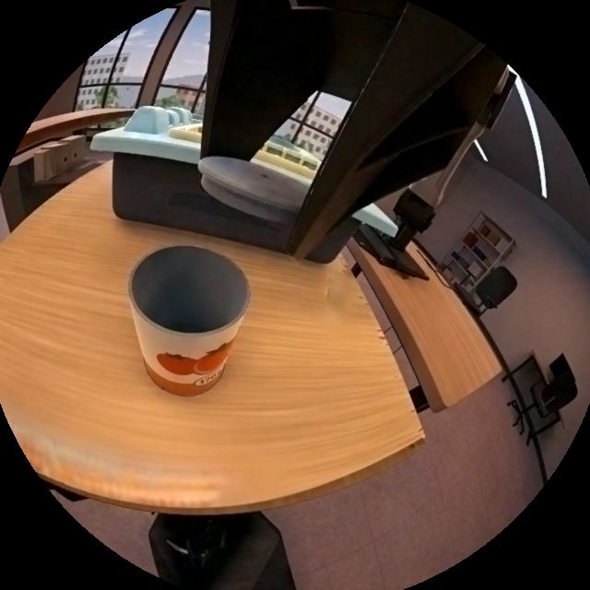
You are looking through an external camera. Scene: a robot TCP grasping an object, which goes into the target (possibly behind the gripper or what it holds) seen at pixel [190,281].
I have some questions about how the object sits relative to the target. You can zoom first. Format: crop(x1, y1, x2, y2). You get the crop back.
crop(50, 90, 330, 370)
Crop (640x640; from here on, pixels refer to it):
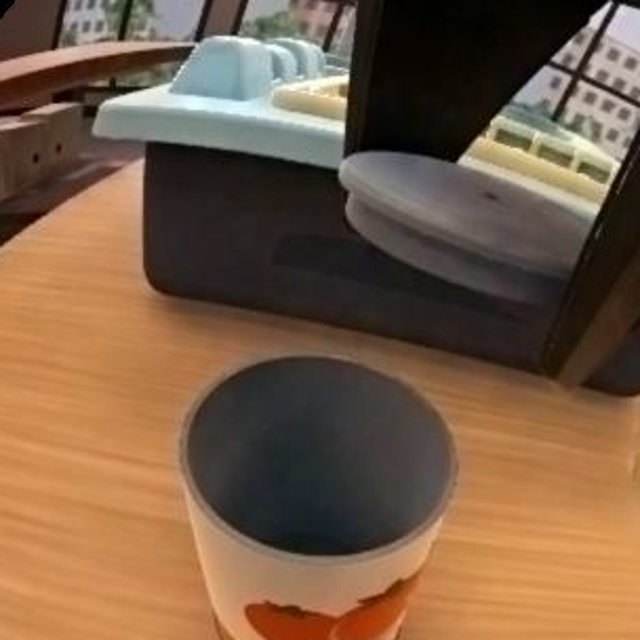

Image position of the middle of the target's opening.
[321, 438]

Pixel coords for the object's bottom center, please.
[475, 240]

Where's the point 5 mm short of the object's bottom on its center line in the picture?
[487, 211]

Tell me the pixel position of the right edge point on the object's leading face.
[592, 283]

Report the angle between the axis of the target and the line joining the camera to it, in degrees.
46

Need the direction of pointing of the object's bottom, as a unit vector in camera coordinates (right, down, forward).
[-0.42, 0.69, 0.59]

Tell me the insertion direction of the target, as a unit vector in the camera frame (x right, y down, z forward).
[-0.42, 0.67, 0.61]

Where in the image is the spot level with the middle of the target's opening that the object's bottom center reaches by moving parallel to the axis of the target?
[422, 383]

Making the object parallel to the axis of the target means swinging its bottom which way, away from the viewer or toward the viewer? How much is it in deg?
2° away

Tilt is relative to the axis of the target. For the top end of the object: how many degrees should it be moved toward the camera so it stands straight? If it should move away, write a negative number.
+2°

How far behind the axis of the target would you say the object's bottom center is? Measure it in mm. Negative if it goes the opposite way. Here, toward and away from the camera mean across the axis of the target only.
19.9

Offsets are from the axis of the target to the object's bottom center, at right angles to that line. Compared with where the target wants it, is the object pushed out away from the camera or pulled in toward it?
Pushed out
